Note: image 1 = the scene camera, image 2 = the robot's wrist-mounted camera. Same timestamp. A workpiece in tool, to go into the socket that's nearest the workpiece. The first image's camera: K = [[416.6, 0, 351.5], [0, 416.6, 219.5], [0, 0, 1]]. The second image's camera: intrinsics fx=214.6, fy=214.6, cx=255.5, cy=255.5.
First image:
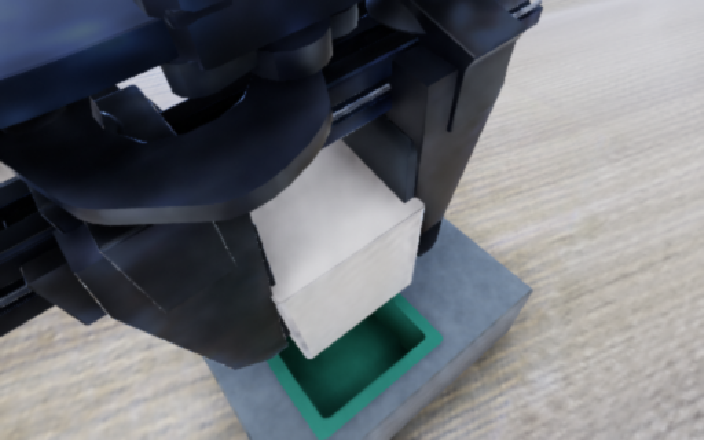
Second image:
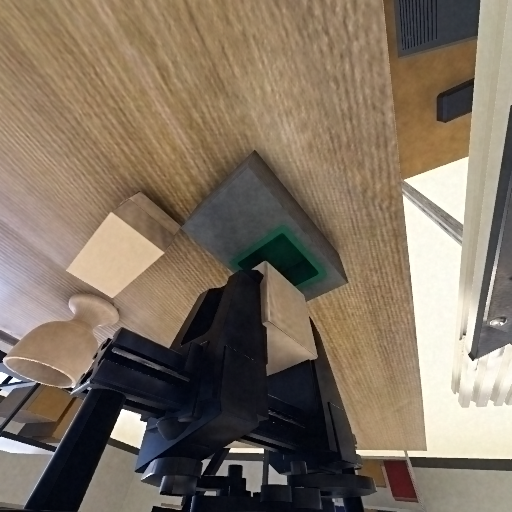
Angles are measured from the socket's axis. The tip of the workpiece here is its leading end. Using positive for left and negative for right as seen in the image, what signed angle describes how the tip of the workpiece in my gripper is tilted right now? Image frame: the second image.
5°

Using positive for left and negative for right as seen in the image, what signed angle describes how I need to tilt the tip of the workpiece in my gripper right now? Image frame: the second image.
-5°

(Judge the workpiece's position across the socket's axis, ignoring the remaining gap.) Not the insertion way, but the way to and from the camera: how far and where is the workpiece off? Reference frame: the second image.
3.7 mm too far from the camera

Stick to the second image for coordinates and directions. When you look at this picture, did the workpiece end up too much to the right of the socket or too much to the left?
left
